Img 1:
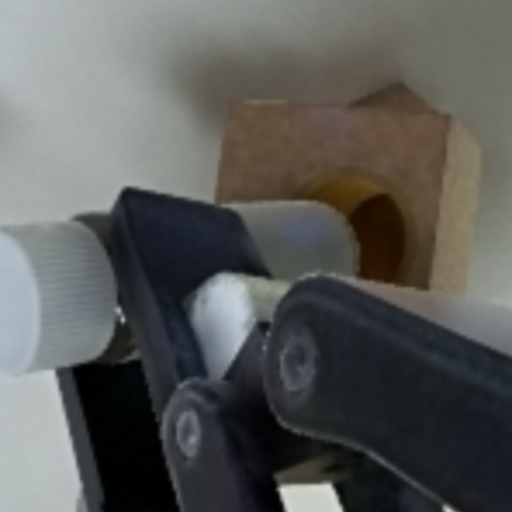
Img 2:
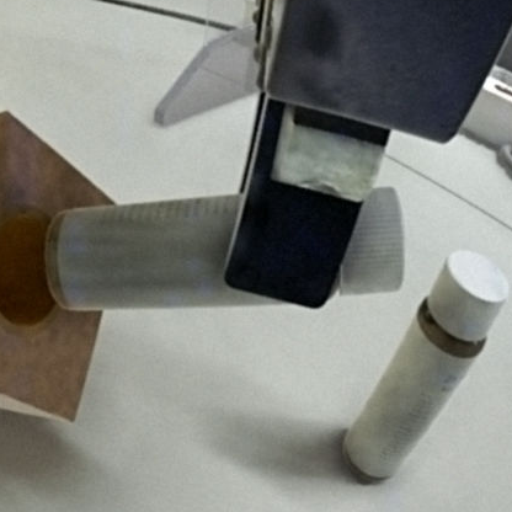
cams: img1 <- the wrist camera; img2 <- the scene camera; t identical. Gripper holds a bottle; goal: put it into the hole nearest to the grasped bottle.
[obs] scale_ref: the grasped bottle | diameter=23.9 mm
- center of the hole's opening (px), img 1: [346, 238]
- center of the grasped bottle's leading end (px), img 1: [316, 255]
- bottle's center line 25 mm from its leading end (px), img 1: [240, 266]
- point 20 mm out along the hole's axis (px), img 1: [316, 235]
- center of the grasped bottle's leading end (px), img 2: [62, 260]
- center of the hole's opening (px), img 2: [27, 270]
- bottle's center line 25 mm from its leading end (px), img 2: [164, 254]
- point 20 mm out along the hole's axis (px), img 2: [95, 269]
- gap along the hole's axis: 6.2 mm
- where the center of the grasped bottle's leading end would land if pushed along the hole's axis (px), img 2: [43, 260]
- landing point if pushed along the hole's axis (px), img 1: [325, 255]
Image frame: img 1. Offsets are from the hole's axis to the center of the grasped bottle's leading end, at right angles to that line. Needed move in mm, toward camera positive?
4.8 mm
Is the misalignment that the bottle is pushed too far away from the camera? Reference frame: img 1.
Yes
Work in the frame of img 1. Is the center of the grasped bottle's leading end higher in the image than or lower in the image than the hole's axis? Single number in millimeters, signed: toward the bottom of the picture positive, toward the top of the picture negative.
4.1
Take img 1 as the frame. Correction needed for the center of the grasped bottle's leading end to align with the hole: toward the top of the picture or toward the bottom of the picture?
up
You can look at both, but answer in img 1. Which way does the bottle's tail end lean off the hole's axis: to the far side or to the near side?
far side
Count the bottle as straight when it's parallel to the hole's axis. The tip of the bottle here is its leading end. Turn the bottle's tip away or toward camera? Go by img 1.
away
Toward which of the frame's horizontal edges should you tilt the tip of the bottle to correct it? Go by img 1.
Toward the bottom edge
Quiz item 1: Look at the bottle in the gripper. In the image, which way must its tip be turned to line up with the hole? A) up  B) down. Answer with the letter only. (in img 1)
B
